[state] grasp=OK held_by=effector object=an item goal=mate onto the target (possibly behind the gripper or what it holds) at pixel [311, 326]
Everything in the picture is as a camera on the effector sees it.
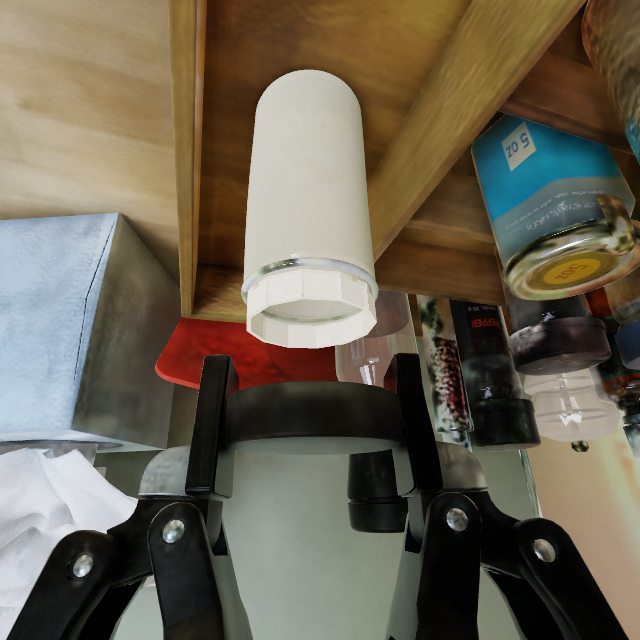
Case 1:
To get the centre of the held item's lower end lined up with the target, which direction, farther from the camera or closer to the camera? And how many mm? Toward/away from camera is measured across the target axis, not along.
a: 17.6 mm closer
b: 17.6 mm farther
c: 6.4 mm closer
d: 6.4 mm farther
d
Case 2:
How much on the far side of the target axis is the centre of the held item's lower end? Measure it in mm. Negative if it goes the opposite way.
-6.4
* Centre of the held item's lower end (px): [313, 401]
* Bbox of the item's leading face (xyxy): [226, 379, 399, 416]
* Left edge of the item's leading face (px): [228, 403]
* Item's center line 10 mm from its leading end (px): [314, 436]
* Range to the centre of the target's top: 12.9 cm
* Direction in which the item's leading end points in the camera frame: [-0.02, -0.91, 0.41]
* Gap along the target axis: 27.0 mm
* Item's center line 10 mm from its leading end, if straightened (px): [314, 436]
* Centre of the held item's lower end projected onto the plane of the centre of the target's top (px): [311, 319]
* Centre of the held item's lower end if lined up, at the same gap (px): [313, 405]
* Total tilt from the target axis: 1°
